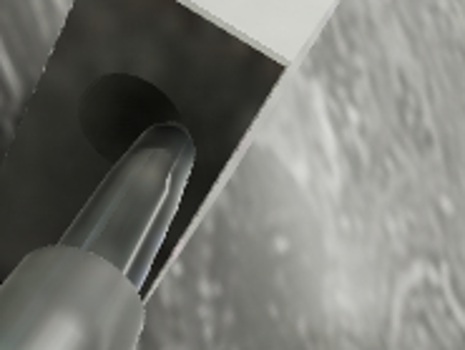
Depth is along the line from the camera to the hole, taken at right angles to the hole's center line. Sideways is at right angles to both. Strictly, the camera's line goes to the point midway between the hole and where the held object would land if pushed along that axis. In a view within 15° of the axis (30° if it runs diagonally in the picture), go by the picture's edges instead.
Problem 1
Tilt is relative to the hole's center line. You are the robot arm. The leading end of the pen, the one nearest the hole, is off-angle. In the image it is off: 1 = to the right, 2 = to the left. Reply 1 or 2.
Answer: 2

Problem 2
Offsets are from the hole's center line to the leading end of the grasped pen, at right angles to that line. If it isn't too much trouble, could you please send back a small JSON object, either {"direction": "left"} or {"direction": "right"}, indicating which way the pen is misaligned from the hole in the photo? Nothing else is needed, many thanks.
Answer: {"direction": "right"}

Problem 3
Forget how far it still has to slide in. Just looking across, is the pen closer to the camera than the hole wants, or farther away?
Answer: closer
